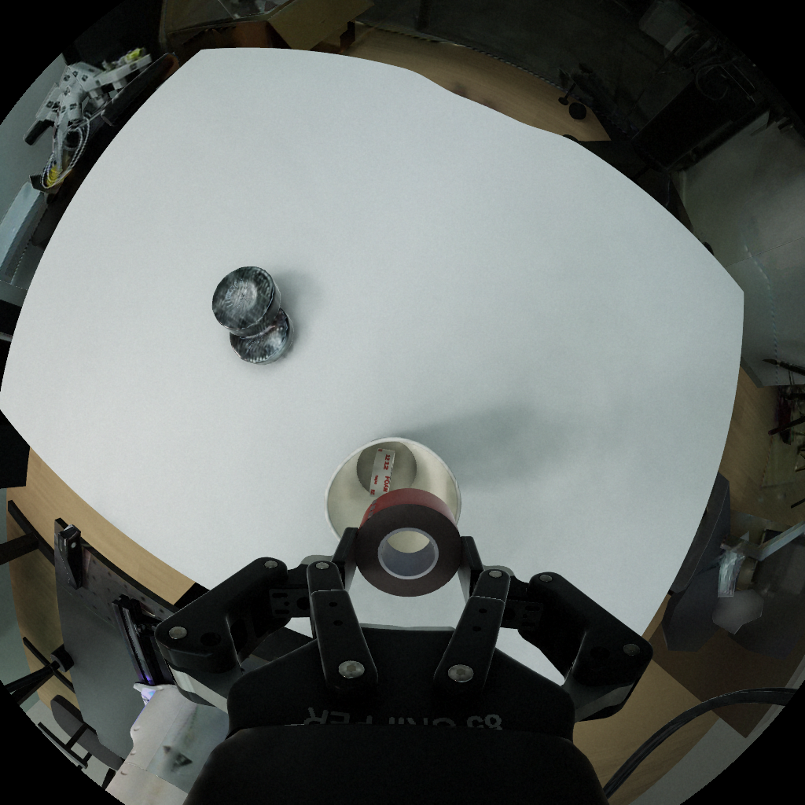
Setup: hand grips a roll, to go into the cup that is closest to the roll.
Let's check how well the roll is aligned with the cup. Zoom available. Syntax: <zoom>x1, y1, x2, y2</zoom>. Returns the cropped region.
<zoom>240, 350, 530, 640</zoom>
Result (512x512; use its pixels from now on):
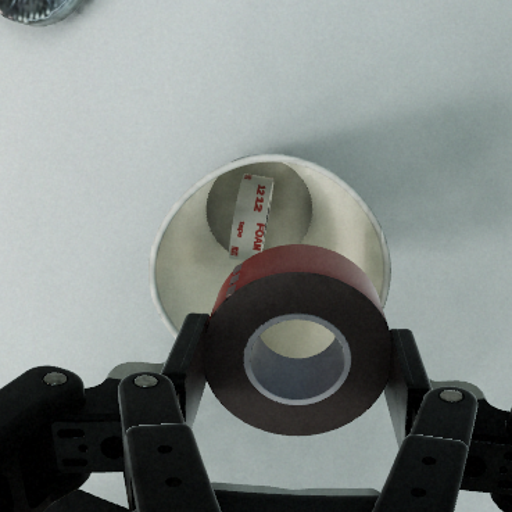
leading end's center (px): (297, 322)
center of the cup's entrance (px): (271, 275)
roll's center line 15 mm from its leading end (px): (296, 343)
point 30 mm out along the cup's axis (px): (276, 303)
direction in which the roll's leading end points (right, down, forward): [0.02, -0.05, 1.00]
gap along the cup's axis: 3.19 cm
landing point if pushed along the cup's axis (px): (288, 290)
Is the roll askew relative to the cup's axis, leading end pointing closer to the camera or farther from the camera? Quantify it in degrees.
2° closer
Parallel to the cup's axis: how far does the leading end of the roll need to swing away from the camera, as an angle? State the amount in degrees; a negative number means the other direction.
2
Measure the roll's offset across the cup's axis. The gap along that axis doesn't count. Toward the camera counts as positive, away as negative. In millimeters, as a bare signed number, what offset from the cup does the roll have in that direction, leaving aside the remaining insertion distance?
-6.9
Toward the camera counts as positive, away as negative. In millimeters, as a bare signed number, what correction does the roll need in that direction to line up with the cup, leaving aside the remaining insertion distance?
6.9
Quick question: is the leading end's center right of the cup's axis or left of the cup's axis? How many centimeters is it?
0.50 cm right
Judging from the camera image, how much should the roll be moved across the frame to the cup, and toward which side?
5.0 mm toward the left
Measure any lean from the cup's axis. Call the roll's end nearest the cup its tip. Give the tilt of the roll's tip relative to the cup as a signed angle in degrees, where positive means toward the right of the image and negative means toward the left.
+6°
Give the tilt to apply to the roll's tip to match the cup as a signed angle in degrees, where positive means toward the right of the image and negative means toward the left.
-6°
